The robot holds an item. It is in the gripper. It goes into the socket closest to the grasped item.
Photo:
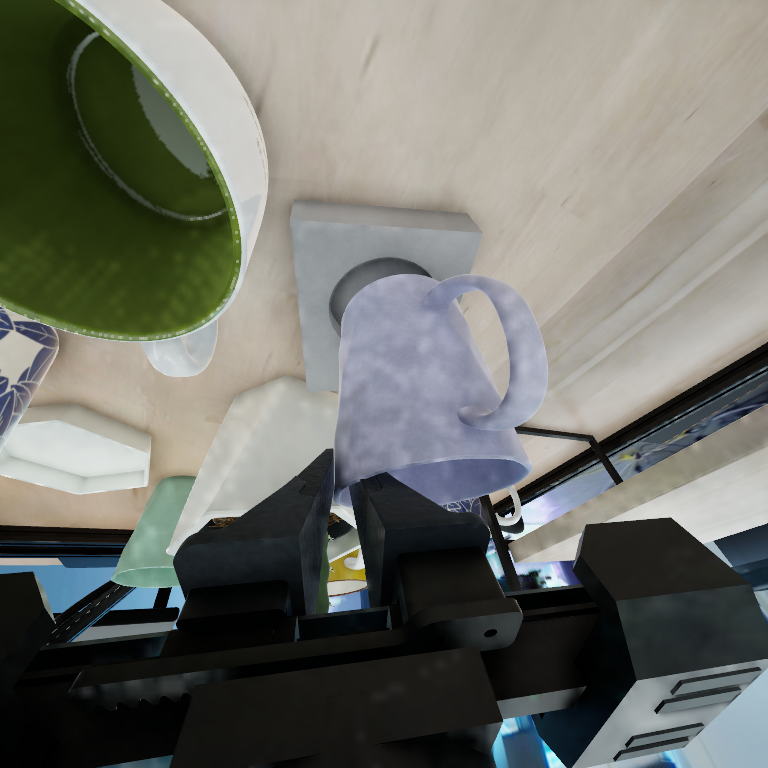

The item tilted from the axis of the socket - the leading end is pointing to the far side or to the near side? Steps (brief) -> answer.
If it were straight, the item would be seen about 37° from end-on
It's seen about 48° from end-on
Its back end leans 48 - 37 = 11° to the far side, so its leading end points to the near side
So: Near side

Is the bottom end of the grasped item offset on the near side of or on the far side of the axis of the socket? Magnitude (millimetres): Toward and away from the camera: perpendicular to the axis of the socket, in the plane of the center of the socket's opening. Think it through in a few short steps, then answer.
Leading end at (399, 320), socket at (385, 311)
Gap along the axis ≈ 16.9 mm
Pushed straight in, it lands at (395, 304)
Its miss has a component of 4.3 px to the near side
Scale that way ≈ 1.31 px/mm
Offset = 4.3 / 1.31 = 3.3 mm
So: 3.3 mm to the near side

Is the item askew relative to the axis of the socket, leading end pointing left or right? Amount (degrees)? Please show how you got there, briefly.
Leading end at (399, 320)
50 mm back along its center line: (412, 391)
If it were straight, that would be at (415, 380)
The difference has a component of 4.6 px left
At about 1.97 px/mm, that's 4.6 / 1.97 = 2.3 mm
Its back end leans asin(2.3 / 50) = 3° that way, so its leading end points right
So: 3° right

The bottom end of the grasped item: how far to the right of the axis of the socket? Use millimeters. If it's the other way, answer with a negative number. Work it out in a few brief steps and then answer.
Leading end at (399, 320), socket at (385, 311)
Gap along the axis ≈ 16.9 mm
Pushed straight in, it lands at (395, 304)
Its miss has a component of 11.9 px right
Scale that way ≈ 1.55 px/mm
Offset = 11.9 / 1.55 = 7.7 mm
So: 7.7
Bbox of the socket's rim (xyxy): [328, 257, 439, 353]
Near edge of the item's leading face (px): (389, 275)
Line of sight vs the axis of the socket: 35°
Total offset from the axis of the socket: 8.3 mm
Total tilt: 11°
